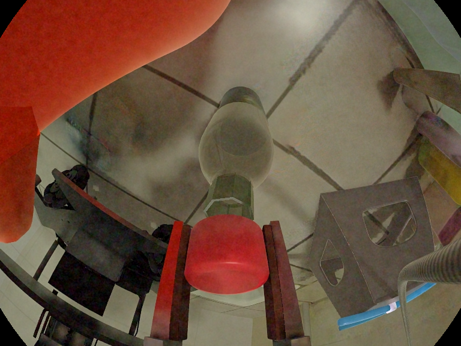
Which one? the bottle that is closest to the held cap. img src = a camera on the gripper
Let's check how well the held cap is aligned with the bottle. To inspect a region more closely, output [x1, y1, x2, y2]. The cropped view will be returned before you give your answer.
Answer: [160, 150, 310, 300]
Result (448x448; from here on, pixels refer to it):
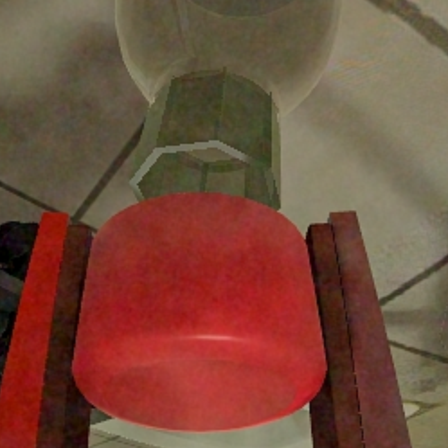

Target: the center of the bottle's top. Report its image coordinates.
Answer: (205, 195)

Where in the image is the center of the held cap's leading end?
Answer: (198, 256)

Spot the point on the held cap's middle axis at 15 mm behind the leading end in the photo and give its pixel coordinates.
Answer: (199, 345)

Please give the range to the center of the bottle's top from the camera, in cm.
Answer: 9.4 cm

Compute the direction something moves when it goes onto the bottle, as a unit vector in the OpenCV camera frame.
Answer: [0.08, -0.57, 0.82]

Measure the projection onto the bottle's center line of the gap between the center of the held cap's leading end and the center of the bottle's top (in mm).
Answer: 14.6 mm

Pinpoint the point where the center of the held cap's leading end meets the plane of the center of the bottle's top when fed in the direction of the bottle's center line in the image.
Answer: (207, 184)

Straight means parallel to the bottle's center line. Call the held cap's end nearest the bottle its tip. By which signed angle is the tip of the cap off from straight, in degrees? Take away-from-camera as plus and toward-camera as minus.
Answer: +2°

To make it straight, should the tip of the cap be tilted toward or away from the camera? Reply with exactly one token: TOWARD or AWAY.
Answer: TOWARD

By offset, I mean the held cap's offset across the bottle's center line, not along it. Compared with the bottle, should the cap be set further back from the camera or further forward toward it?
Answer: Further back

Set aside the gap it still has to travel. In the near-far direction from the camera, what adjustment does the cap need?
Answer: Move it farther from the camera.

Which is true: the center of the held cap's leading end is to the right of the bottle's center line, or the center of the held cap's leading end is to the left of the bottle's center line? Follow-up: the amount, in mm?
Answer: Right, 0.2 mm

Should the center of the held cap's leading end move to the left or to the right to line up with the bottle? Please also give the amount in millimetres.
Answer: Left, 0.2 mm

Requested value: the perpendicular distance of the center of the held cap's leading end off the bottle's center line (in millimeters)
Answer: 2.9 mm
